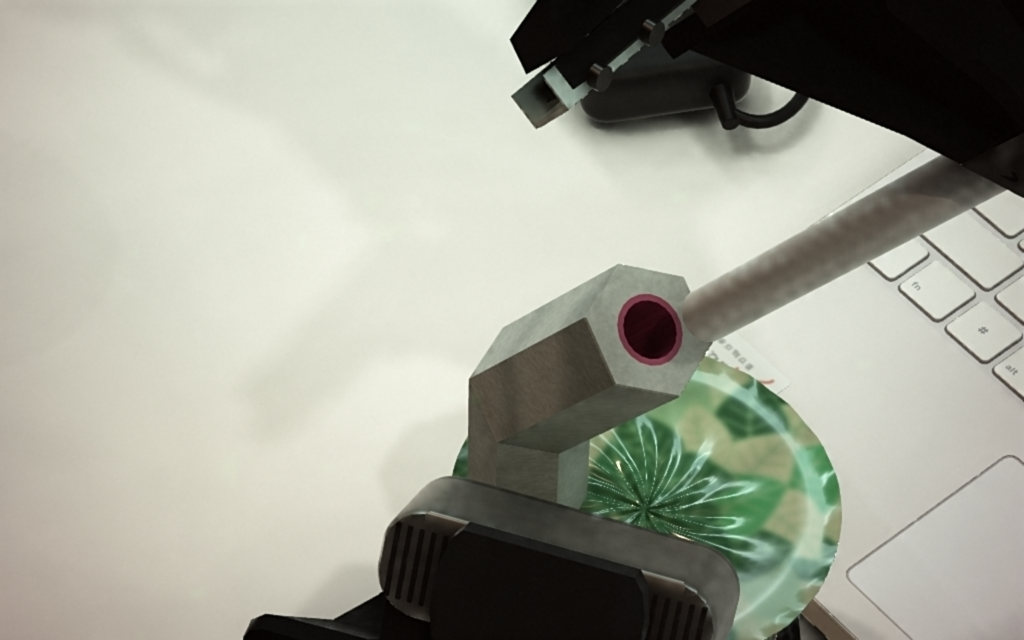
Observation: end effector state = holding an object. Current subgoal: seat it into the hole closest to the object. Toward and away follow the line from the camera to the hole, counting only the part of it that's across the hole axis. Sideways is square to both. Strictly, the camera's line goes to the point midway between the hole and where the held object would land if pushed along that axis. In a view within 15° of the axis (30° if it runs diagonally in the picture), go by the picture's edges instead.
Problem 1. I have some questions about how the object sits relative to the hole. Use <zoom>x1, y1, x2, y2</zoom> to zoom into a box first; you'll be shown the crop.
<zoom>560, 210, 840, 490</zoom>
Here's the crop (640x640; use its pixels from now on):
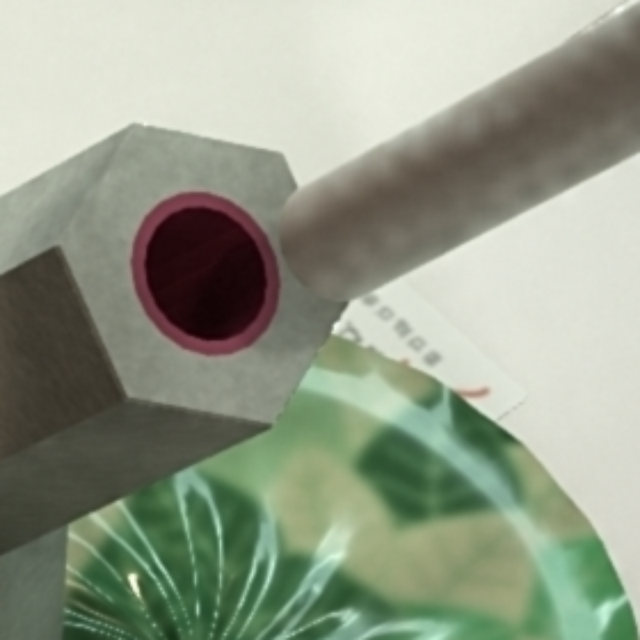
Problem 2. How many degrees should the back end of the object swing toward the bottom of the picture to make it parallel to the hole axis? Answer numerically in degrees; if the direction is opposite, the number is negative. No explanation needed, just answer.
1
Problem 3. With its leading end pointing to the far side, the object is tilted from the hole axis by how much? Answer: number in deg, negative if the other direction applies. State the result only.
-1
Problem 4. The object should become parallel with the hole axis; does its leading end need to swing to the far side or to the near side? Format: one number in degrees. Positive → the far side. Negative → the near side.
1
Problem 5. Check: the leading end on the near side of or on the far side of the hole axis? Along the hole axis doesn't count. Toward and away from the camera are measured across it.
Near side
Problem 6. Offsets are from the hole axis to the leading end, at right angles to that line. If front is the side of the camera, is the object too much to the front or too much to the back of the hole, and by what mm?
Too much to the front, 4 mm.
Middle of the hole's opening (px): (205, 273)
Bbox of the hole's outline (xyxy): [144, 206, 266, 340]
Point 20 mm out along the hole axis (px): (310, 220)
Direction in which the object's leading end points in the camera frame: [-0.45, 0.27, 0.85]
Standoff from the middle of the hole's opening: 28 mm
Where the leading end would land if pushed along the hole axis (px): (184, 315)
